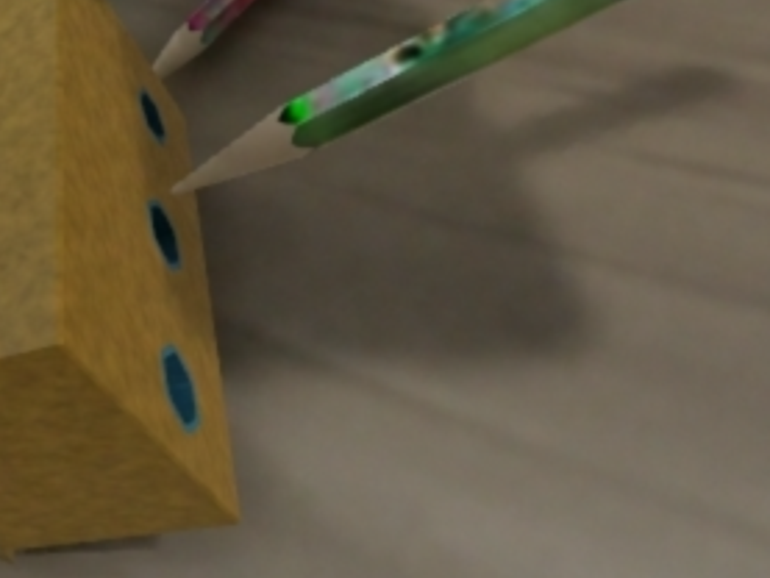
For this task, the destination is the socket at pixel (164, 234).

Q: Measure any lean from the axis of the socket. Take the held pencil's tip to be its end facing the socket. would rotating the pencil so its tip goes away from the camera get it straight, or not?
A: no
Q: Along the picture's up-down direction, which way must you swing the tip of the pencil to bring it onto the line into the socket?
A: Upward
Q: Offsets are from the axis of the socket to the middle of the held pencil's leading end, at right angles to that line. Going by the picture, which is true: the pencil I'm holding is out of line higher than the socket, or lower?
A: higher
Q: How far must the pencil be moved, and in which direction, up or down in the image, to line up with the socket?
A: 5.5 mm down
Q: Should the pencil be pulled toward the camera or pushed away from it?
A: pushed
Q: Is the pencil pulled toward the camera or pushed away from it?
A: pulled
